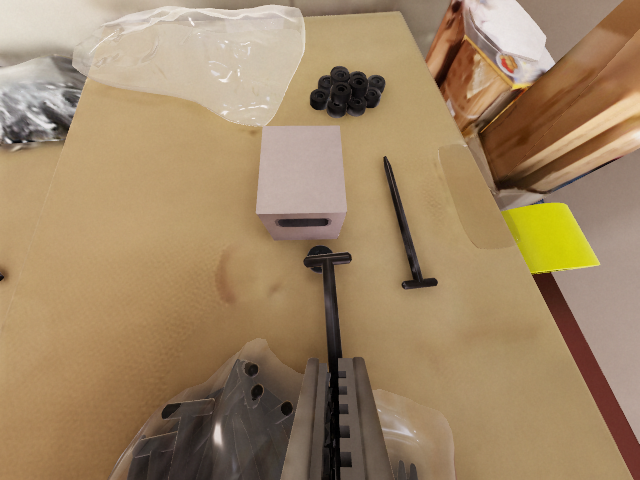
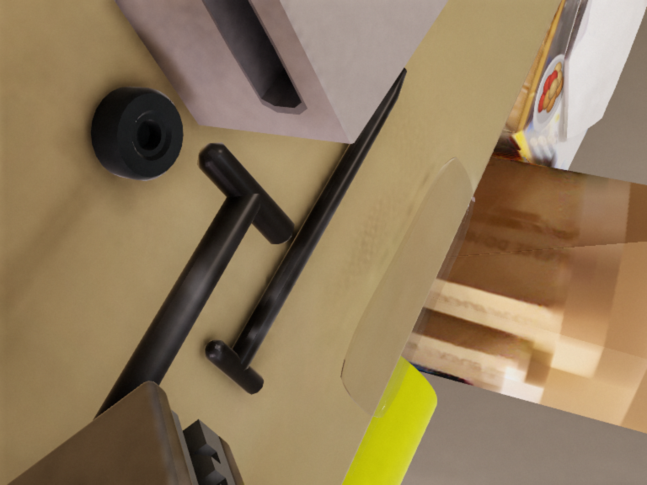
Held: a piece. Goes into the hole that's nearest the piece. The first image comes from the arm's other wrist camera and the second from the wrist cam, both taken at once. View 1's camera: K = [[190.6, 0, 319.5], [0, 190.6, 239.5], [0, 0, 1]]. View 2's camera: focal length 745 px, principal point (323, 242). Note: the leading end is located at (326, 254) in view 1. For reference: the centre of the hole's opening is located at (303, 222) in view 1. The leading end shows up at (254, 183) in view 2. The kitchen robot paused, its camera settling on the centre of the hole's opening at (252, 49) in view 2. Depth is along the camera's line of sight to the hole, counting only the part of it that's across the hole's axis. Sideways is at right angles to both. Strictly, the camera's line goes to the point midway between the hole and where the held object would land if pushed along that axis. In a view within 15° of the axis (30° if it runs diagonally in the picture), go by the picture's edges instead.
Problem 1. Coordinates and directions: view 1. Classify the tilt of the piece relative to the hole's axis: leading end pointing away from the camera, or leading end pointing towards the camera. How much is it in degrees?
5° away

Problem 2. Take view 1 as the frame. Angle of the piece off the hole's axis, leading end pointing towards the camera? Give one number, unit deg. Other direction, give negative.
-5

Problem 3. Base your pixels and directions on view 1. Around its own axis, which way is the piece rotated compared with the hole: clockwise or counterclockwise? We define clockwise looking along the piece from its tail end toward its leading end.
Counterclockwise

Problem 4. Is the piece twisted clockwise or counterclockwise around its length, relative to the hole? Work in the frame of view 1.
Counterclockwise

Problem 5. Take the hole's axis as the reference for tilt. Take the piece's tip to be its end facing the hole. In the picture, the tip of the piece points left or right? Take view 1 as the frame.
left

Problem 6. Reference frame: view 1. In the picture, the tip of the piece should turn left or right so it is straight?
right

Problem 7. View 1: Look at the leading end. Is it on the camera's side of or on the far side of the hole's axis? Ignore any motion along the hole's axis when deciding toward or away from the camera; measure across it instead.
Camera's side

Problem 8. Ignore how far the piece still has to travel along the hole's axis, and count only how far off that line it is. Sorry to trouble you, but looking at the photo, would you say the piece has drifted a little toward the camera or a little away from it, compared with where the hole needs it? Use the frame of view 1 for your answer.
toward

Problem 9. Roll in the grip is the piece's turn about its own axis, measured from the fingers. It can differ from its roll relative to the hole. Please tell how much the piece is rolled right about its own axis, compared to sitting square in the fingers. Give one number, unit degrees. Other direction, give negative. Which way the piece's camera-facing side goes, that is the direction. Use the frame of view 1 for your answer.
-3

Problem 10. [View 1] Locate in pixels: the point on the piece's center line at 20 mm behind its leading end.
(331, 305)

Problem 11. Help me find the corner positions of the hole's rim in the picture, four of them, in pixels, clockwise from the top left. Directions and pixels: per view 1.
(276, 219), (328, 218), (327, 226), (280, 227)

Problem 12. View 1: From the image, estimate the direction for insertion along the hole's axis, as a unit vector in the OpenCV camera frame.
[-0.03, -0.95, 0.31]

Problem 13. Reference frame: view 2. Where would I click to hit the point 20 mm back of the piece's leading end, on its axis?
(188, 296)

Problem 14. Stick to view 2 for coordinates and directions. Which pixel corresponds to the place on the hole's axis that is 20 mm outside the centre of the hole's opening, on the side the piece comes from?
(178, 142)

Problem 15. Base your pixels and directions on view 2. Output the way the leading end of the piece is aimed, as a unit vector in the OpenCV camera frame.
[0.40, -0.80, 0.45]

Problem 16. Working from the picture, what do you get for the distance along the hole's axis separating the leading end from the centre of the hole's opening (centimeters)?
1.74

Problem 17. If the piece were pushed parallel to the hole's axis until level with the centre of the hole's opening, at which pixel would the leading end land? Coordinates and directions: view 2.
(313, 101)

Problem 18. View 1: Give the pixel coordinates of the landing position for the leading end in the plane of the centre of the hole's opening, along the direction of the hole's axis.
(325, 216)
